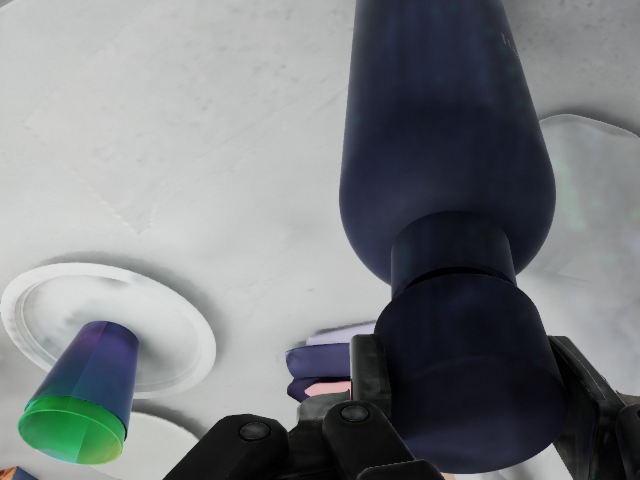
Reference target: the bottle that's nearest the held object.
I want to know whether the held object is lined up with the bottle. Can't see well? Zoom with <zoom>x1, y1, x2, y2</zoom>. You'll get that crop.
<zoom>300, 120, 640, 460</zoom>
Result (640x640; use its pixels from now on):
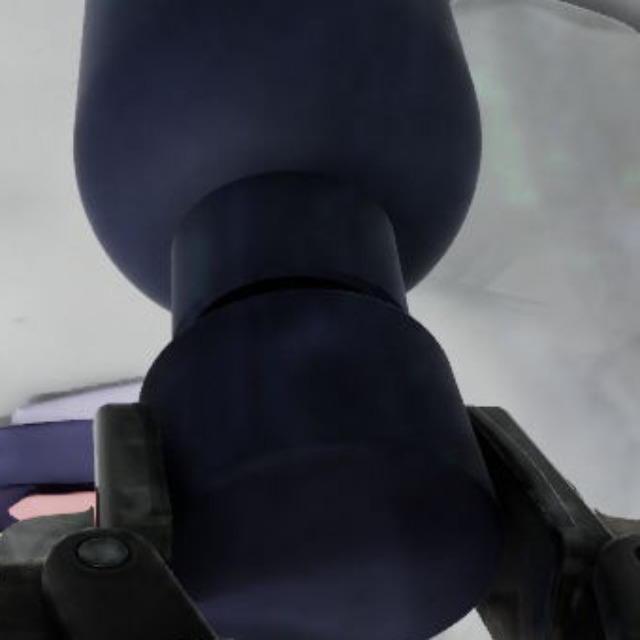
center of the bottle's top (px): [291, 350]
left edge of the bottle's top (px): [171, 359]
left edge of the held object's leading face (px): [138, 420]
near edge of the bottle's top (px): [283, 265]
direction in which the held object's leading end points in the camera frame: [0.02, -0.62, 0.79]
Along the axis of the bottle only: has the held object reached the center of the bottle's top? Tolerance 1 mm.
no
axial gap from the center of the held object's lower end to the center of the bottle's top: 19.1 mm
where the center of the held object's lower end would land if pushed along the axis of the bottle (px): [283, 300]
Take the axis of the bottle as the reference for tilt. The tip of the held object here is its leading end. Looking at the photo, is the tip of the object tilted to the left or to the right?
To the left.
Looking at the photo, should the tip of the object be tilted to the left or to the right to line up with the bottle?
To the right.
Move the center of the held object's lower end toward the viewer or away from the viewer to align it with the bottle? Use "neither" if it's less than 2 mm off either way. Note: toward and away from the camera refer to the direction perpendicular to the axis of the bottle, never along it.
away
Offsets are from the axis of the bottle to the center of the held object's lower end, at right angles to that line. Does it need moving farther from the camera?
Yes.
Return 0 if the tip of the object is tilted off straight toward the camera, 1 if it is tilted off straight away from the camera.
1
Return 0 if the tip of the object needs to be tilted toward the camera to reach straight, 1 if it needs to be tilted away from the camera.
0
